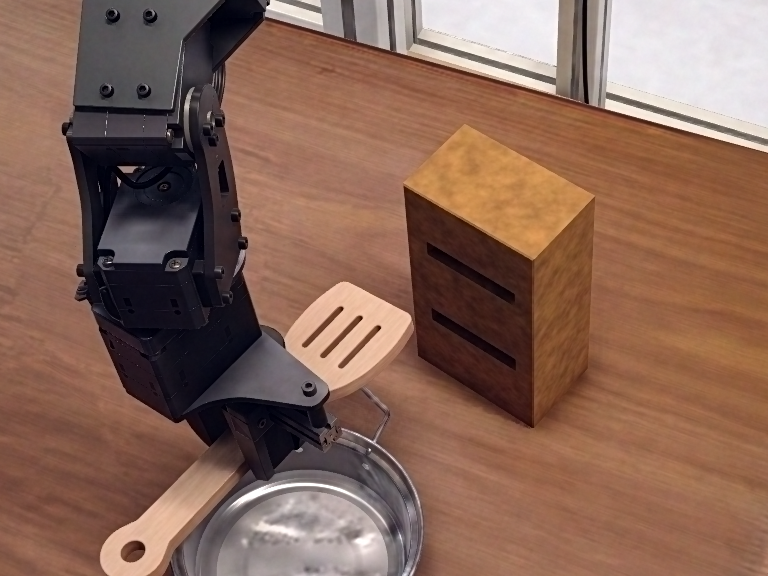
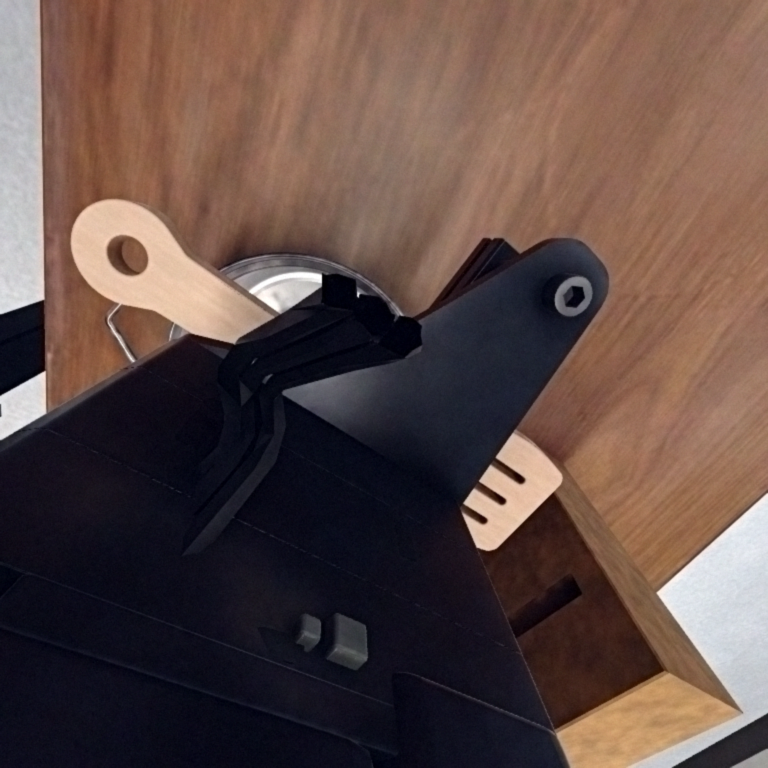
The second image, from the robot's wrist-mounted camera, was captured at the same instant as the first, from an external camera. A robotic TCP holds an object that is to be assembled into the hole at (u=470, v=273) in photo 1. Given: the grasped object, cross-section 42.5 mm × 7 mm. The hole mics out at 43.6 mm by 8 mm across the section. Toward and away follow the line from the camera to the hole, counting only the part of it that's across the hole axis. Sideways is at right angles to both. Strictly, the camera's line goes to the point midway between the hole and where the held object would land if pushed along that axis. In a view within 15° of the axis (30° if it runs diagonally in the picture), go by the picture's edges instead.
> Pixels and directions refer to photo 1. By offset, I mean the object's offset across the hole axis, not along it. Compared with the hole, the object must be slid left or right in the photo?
Right
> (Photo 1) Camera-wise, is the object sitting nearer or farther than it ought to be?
farther
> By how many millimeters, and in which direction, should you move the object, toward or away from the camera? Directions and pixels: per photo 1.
25.1 mm toward the camera
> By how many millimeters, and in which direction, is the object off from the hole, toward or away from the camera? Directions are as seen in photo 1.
25.1 mm away from the camera
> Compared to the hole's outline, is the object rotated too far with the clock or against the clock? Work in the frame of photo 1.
against
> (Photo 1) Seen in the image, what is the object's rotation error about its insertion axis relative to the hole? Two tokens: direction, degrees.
anticlockwise 7
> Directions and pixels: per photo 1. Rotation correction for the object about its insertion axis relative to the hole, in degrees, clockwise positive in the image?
+7
